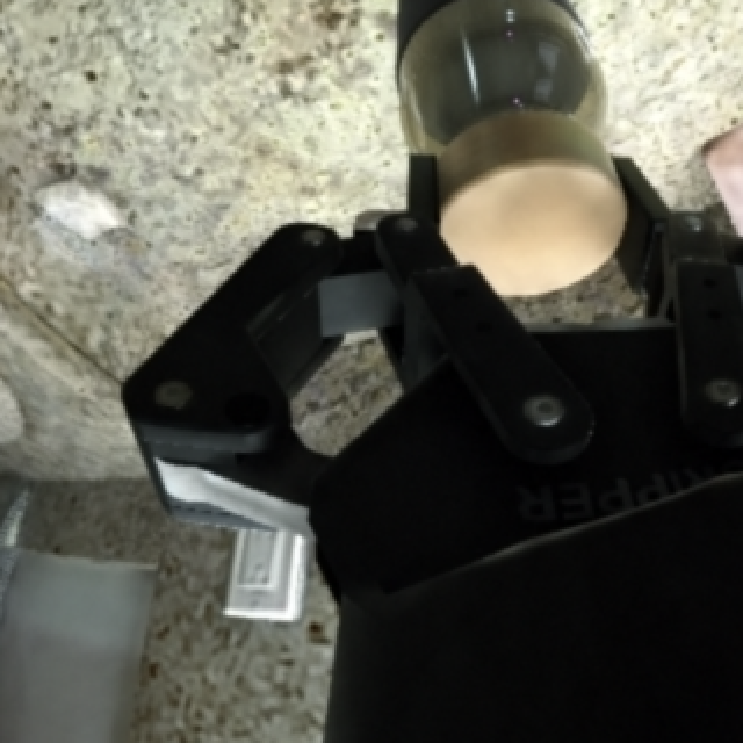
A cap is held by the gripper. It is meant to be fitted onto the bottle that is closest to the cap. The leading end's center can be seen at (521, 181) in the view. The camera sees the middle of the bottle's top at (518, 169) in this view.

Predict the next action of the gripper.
It's lined up and straight, so guide it straight on.
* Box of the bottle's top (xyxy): [445, 108, 590, 221]
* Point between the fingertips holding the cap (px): (517, 184)
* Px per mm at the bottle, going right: 3.6
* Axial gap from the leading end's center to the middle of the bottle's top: 4.9 mm
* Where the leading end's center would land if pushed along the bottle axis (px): (518, 170)
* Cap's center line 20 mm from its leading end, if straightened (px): (532, 233)
